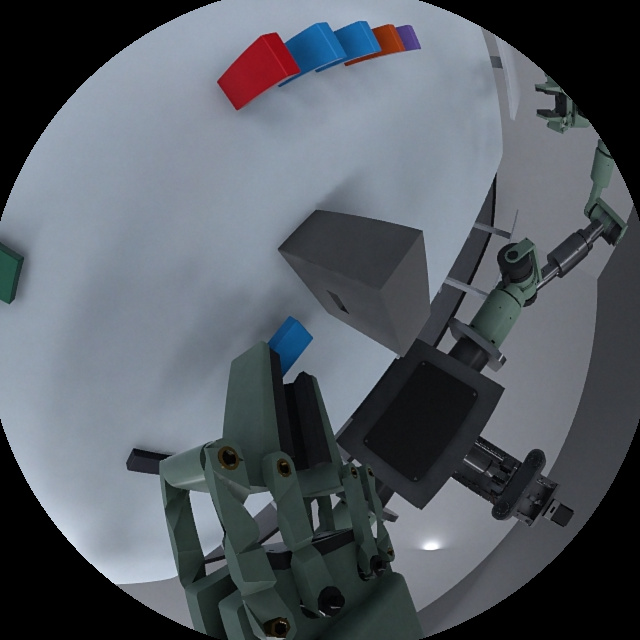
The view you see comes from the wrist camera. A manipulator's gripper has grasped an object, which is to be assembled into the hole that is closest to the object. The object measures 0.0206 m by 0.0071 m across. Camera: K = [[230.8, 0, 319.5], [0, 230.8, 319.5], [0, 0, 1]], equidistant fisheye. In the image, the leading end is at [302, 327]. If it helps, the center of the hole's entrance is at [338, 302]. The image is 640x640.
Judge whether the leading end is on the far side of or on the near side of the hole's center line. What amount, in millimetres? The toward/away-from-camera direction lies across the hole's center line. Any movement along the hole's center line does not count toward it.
Unclear from this view: probably between 15.0 mm to the near side and 4.0 mm to the near side. I'd look again from closer, or from another side.
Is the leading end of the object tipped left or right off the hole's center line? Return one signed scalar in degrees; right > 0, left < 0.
0
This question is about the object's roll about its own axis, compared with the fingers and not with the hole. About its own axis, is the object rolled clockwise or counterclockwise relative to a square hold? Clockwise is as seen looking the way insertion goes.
Clockwise
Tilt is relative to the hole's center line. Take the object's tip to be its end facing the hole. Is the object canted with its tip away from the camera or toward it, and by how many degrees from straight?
Tip away from the camera, 4°
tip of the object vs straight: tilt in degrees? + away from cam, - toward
+4°
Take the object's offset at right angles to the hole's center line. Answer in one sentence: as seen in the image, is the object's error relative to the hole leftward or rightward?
Its error is leftward.
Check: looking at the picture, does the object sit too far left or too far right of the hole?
Too far left
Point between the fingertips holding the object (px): [276, 375]
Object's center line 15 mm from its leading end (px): [285, 348]
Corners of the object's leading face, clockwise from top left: [289, 314], [298, 320], [314, 338], [305, 332]
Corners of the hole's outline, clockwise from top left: [326, 289], [336, 294], [349, 314], [339, 309]
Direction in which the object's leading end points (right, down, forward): [0.60, -0.77, 0.21]
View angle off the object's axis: 82°
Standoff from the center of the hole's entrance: 25.3 mm
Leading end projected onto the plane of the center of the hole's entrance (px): [330, 292]
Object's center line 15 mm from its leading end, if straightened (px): [285, 348]
